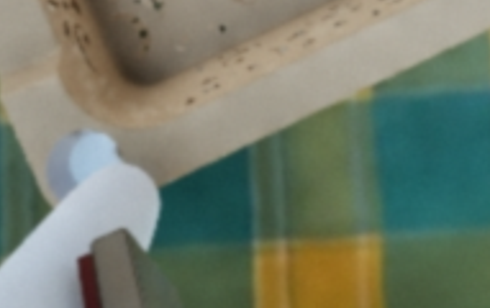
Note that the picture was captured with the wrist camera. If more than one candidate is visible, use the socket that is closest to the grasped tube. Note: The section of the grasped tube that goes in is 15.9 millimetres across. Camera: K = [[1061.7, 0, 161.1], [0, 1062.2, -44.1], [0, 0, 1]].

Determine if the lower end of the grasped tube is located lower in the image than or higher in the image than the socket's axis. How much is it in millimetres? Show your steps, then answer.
Leading end at (121, 202), socket at (85, 169)
Gap along the axis ≈ 16.8 mm
Pushed straight in, it lands at (126, 196)
Its miss has a component of 26.9 px toward the bottom of the picture
Scale that way ≈ 4.92 px/mm
Offset = 26.9 / 4.92 = 5.5 mm
Answer: Lower, 5.5 mm
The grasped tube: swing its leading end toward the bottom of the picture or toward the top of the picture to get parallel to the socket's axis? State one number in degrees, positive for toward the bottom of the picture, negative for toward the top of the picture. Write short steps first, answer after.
Leading end at (121, 202)
50 mm back along its center line: (65, 285)
If it were straight, that would be at (100, 229)
The difference has a component of 57.0 px toward the bottom of the picture
At about 7.13 px/mm, that's 57.0 / 7.13 = 8.0 mm
Its tail end leans asin(8.0 / 50) = 9° that way, so its leading end points toward the top of the picture
Answer: 9
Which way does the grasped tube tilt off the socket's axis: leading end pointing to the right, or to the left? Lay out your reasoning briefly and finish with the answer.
Leading end at (121, 202)
50 mm back along its center line: (65, 285)
If it were straight, that would be at (100, 229)
The difference has a component of 35.1 px to the left
At about 6.9 px/mm, that's 35.1 / 6.9 = 5.1 mm
Its tail end leans asin(5.1 / 50) = 6° that way, so its leading end points to the right
Answer: Right
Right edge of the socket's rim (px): (124, 169)
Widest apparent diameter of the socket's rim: 81 px
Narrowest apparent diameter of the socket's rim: 78 px
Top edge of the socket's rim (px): (85, 129)
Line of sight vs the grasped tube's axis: 16 degrees
